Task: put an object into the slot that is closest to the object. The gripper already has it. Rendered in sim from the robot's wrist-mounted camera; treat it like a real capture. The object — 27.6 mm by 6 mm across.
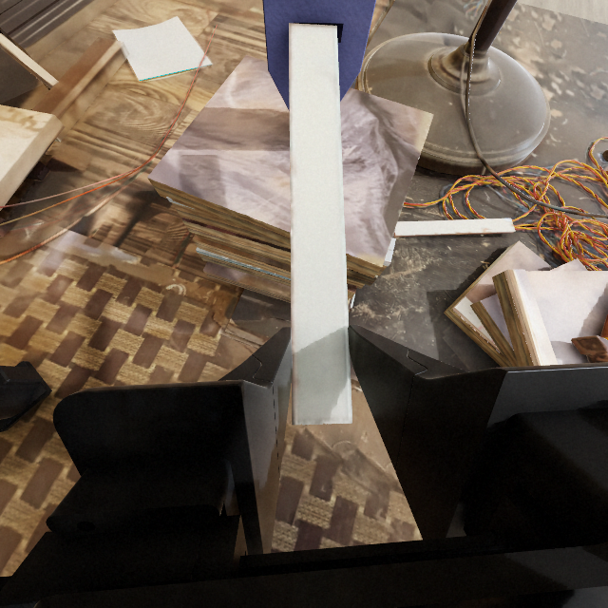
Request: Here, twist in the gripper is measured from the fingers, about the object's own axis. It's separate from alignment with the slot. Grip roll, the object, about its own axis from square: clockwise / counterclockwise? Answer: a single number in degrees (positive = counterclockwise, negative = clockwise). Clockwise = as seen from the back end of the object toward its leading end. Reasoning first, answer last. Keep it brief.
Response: Across its leading end, its midline runs from (288, 29) to (335, 32)
Square in the fingers, that would run from (288, 29) to (335, 32)
So it's rolled about 0°
So: 0
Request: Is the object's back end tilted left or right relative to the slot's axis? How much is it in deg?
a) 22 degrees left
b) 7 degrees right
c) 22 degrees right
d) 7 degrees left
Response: d
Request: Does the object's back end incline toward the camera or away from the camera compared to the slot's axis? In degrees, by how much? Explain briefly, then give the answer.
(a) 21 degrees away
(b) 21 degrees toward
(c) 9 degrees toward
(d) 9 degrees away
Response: Leading end at (312, 31)
50 mm back along its center line: (314, 107)
If it were straight, that would be at (322, 88)
The difference has a component of 16.1 px away from the camera
At about 2.08 px/mm, that's 16.1 / 2.08 = 7.7 mm
Its back end leans asin(7.7 / 50) = 9° that way, so its leading end points toward the camera
So: d
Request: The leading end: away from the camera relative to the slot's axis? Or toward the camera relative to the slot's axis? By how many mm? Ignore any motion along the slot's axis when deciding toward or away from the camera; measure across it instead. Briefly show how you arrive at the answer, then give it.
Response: Leading end at (312, 31), slot at (317, 32)
Gap along the axis ≈ 7.2 mm
Pushed straight in, it lands at (311, 23)
Its miss has a component of 11.5 px toward the camera
Scale that way ≈ 2.32 px/mm
Offset = 11.5 / 2.32 = 5.0 mm
So: toward, 5.0 mm
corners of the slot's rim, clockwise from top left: (293, 22), (343, 23), (340, 42), (293, 42)
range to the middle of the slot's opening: 21.7 cm
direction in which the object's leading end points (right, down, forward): [-0.02, -0.99, 0.12]
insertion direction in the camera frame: [-0.09, -0.95, 0.30]
